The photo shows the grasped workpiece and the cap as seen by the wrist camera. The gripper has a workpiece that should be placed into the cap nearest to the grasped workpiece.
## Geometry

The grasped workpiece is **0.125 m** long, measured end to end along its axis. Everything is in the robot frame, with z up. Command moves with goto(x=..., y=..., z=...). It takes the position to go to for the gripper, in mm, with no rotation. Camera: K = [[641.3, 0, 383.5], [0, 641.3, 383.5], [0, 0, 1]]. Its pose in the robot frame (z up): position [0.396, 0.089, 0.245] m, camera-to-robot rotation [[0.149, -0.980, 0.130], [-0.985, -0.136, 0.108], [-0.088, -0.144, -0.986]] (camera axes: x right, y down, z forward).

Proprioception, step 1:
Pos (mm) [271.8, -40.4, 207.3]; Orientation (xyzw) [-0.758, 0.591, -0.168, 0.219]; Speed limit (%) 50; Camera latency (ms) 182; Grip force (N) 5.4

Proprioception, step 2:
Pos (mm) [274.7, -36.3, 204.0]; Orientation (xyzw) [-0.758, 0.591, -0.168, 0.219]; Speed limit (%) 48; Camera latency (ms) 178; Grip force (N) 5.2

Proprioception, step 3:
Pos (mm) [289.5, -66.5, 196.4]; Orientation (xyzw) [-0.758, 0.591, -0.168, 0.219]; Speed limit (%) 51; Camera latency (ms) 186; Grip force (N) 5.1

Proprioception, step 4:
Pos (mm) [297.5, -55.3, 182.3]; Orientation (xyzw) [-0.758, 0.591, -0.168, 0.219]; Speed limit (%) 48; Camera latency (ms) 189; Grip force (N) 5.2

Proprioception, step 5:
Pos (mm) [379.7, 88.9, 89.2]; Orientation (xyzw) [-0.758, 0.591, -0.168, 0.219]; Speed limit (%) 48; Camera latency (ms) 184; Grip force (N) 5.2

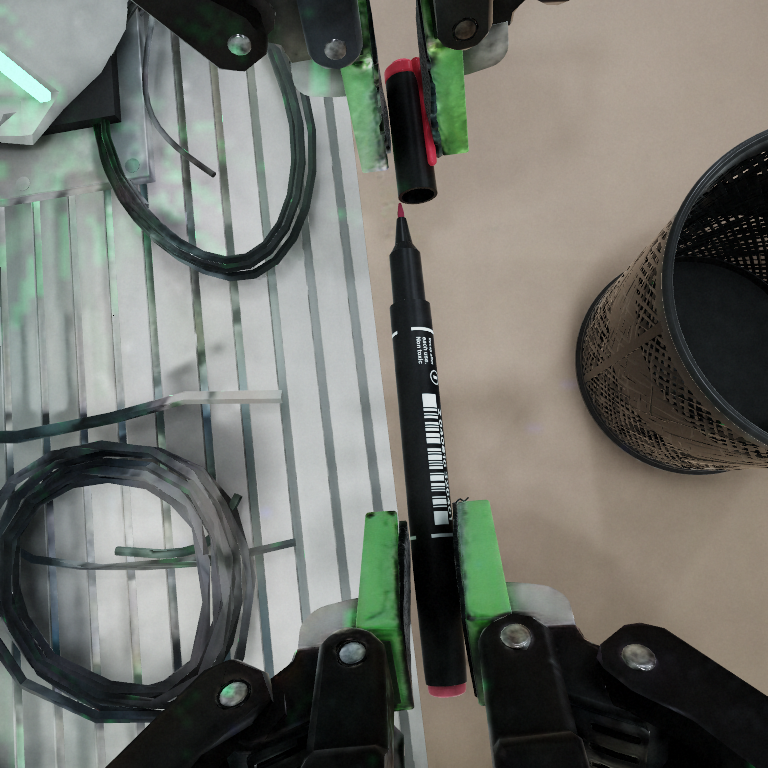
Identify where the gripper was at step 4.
[297.5, -55.3, 182.3]
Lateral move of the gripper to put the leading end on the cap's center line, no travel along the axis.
goto(x=381.0, y=83.9, z=91.4)
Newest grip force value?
5.2 N
